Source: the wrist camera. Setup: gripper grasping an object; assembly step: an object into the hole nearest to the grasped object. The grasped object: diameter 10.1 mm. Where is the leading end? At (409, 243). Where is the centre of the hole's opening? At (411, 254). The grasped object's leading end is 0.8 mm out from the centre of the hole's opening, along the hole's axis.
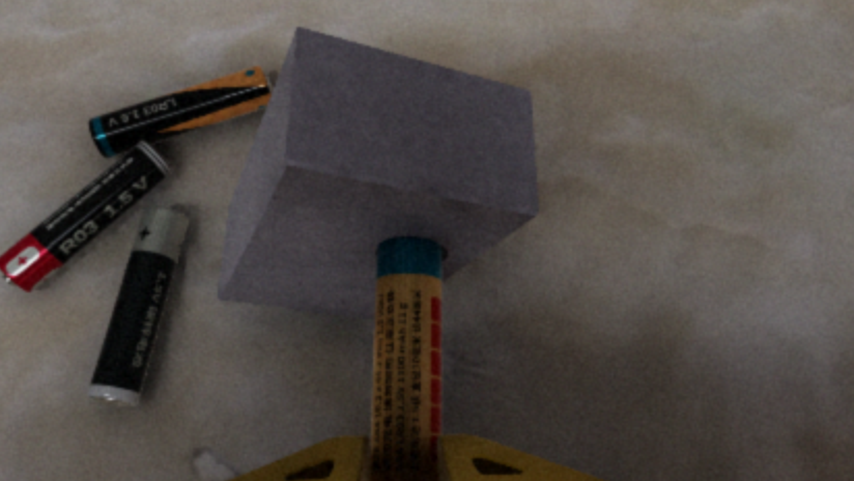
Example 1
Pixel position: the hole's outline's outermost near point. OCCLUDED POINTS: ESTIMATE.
(411, 239)
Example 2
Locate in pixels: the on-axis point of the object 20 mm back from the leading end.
(407, 373)
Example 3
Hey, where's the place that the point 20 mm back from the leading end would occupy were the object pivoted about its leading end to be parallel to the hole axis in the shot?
(407, 371)
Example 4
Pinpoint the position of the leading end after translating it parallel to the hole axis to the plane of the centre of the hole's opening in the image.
(409, 238)
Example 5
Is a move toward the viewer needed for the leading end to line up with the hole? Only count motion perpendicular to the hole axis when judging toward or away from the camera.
no
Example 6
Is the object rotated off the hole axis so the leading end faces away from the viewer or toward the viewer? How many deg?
4.7° toward
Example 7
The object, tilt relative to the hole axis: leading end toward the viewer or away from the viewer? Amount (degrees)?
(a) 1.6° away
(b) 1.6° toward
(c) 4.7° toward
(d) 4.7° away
c
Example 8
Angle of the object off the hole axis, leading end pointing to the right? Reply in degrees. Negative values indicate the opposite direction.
0.0
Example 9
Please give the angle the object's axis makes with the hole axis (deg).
4.7
